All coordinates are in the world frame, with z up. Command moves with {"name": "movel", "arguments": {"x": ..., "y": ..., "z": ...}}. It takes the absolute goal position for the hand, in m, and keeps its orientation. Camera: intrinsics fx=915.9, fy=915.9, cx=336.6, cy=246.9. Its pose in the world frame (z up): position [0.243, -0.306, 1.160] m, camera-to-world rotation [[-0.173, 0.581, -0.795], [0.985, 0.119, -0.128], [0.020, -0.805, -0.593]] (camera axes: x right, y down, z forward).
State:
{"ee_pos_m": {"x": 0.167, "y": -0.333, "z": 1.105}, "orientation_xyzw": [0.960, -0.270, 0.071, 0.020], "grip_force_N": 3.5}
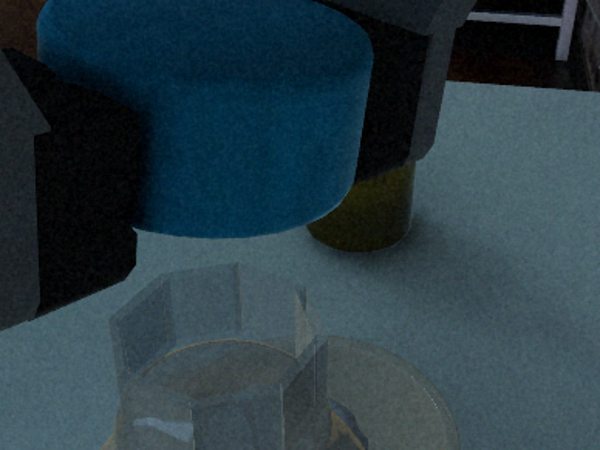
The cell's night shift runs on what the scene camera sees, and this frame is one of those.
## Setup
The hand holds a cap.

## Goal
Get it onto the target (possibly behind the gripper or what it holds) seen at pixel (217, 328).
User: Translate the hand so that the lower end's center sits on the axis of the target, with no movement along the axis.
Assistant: {"name": "movel", "arguments": {"x": 0.167, "y": -0.333, "z": 1.105}}
